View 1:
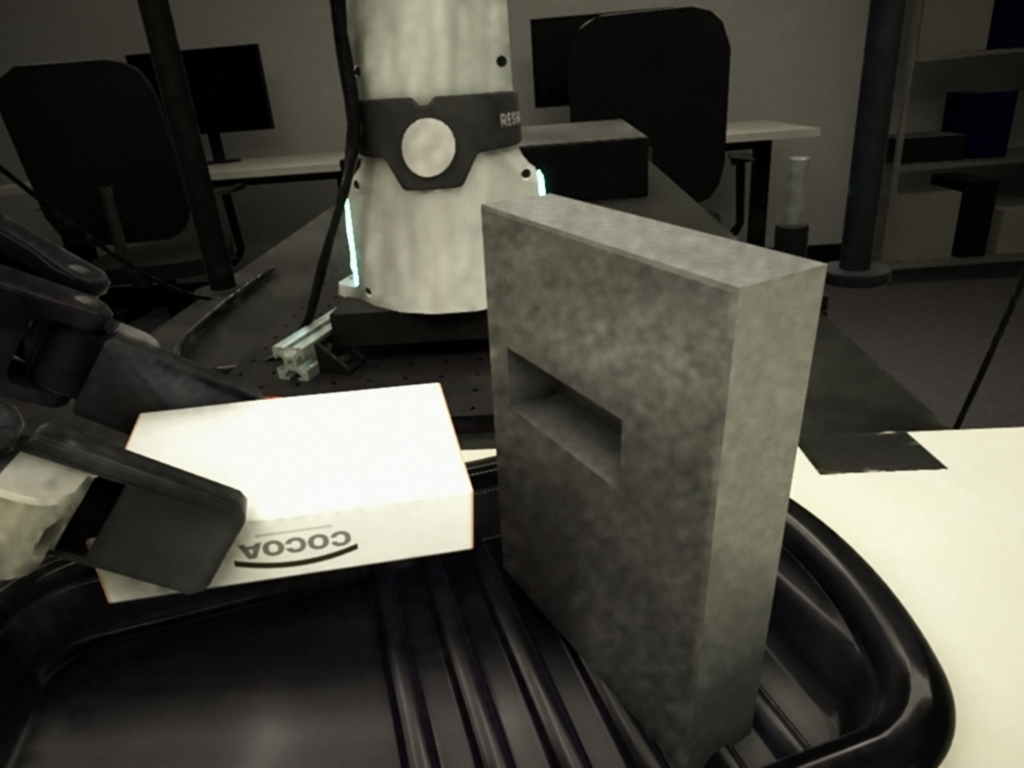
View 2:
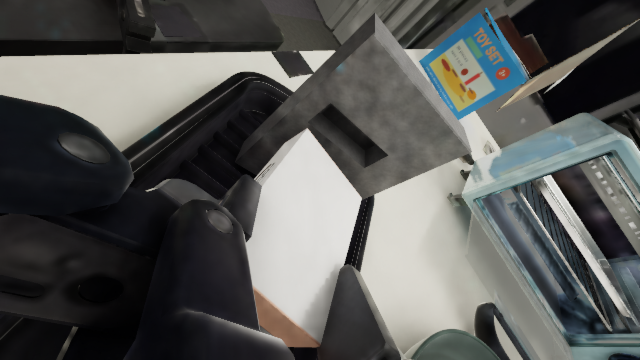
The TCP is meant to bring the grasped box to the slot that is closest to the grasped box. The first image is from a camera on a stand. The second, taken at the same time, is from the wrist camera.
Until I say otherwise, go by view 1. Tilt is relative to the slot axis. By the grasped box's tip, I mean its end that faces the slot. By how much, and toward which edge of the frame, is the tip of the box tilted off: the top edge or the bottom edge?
12° toward the bottom edge
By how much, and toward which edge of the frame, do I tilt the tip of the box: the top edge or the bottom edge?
12° toward the top edge
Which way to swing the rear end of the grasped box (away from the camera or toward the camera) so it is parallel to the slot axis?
Toward
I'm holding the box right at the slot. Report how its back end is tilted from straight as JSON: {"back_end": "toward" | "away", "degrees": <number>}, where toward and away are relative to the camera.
{"back_end": "away", "degrees": 12}
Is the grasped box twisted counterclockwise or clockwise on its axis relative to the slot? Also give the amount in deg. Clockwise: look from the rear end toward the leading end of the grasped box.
Clockwise, 5°
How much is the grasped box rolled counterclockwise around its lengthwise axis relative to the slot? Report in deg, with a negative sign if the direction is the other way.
-5
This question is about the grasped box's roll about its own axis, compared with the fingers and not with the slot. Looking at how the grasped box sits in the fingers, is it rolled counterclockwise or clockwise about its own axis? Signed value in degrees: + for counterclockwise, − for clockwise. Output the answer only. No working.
-6
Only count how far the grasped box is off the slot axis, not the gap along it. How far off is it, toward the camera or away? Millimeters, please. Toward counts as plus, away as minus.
-11.2 mm
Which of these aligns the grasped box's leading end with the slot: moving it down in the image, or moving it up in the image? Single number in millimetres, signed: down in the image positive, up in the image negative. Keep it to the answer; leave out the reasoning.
-2.5
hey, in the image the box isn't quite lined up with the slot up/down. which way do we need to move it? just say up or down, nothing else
up
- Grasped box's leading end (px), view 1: [455, 458]
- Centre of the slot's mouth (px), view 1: [558, 412]
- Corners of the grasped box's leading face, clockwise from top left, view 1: [440, 382], [473, 490], [473, 549], [441, 433]
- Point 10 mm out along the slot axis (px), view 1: [523, 424]
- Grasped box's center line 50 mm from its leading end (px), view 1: [235, 484]
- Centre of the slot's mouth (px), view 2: [349, 139]
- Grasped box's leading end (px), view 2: [324, 171]
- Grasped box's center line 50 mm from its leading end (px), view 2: [285, 247]
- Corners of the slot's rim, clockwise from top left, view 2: [307, 122], [330, 102], [388, 155], [364, 168]
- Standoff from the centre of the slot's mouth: 24.7 mm
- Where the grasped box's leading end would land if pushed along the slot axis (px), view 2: [329, 138]
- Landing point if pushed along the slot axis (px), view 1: [541, 428]
